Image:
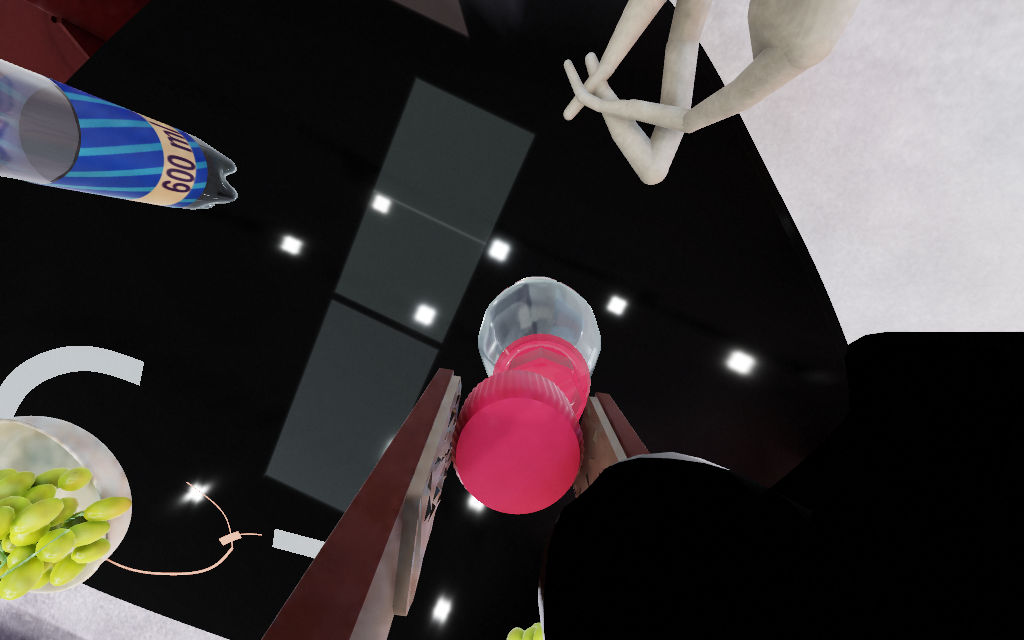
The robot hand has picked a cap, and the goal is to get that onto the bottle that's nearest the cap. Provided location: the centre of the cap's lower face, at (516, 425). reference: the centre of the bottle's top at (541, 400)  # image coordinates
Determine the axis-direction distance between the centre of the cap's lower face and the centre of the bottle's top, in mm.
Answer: 6.4 mm
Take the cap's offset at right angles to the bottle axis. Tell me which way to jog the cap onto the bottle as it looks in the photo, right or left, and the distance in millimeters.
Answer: Right, 6.6 millimeters
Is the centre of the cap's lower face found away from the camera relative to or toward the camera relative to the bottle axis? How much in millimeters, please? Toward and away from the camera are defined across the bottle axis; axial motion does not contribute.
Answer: Away, 4.6 mm
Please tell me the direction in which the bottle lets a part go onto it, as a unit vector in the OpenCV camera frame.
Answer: [0.07, -0.14, 0.99]
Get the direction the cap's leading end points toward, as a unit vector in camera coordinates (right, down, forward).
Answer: [0.00, -0.13, 0.99]
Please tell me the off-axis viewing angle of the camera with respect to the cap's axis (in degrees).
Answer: 24.6°
